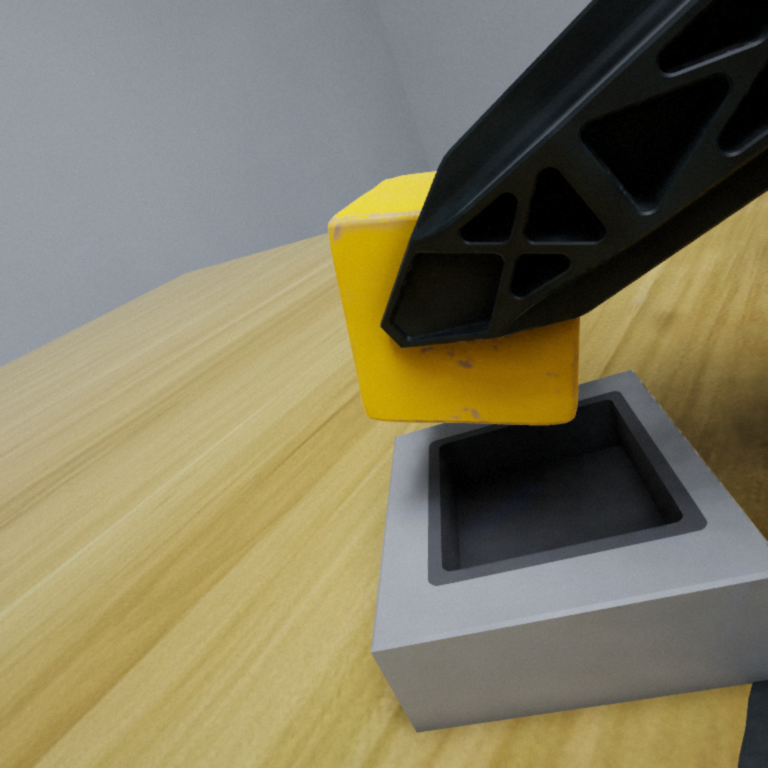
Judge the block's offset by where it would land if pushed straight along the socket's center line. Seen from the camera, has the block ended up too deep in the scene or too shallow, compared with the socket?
Too deep

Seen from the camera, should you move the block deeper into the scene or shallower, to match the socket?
Shallower

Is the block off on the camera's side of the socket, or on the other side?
the other side

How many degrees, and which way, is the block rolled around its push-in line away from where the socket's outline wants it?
11.3° clockwise.

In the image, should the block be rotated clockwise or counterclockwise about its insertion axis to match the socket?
counterclockwise

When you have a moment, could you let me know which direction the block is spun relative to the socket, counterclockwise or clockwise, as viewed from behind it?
Clockwise

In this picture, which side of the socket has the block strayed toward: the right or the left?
It has strayed toward the left.

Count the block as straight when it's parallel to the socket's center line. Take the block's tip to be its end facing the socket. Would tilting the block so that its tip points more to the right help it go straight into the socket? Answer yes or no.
yes

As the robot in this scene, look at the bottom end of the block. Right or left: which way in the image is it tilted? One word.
left

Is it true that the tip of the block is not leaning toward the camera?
Yes
